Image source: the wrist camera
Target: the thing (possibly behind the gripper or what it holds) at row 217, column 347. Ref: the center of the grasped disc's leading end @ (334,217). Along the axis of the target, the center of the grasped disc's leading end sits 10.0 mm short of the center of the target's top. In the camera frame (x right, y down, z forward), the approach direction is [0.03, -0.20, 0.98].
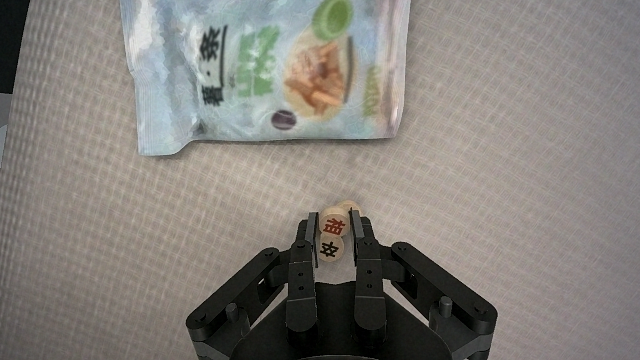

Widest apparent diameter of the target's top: 29 px
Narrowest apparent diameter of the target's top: 27 px
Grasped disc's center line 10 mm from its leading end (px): (334,225)
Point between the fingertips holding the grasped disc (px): (334,227)
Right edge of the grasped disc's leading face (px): (349,215)
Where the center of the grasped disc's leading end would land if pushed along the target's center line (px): (334,213)
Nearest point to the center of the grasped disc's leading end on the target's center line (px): (348,221)
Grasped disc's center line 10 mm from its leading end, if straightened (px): (334,221)
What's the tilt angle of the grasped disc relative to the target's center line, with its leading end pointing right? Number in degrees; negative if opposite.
2
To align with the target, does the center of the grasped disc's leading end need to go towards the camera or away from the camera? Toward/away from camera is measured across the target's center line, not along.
Away
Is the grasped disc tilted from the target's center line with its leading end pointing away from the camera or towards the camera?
Towards
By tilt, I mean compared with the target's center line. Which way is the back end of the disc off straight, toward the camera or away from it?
Away from the camera, by 19°.
